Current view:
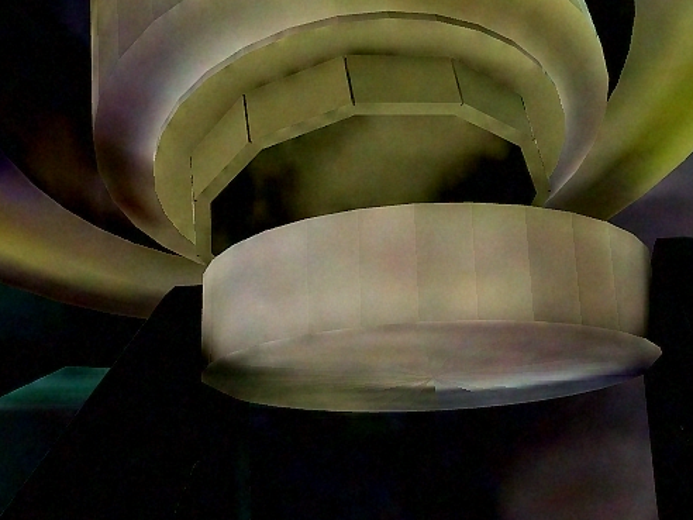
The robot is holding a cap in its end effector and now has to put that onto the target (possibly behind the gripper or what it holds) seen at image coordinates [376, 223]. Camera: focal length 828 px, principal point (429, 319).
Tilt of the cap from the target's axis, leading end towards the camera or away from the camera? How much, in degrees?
Towards, 11 deg

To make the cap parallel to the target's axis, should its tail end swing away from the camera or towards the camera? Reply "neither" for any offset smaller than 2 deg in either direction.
Towards

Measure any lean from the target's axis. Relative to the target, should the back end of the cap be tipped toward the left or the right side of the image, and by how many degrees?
Toward the right side, 9 degrees

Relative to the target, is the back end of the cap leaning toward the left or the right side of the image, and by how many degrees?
Toward the left side, 9 degrees

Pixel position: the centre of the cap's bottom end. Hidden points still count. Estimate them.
(428, 287)

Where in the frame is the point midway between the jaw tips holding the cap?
(429, 300)

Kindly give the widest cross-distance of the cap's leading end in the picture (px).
448 px

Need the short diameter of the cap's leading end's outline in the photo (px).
135 px

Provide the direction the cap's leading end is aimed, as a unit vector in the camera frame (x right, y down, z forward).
[-0.05, -0.97, 0.25]

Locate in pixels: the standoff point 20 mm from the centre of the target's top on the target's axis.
(414, 418)

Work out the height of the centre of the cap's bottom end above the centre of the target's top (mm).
7.9 mm

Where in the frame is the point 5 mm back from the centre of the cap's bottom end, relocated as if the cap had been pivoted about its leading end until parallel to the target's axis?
(438, 336)

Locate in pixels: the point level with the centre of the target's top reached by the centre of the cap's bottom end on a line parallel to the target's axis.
(412, 216)

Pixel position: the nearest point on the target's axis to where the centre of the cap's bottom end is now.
(390, 294)
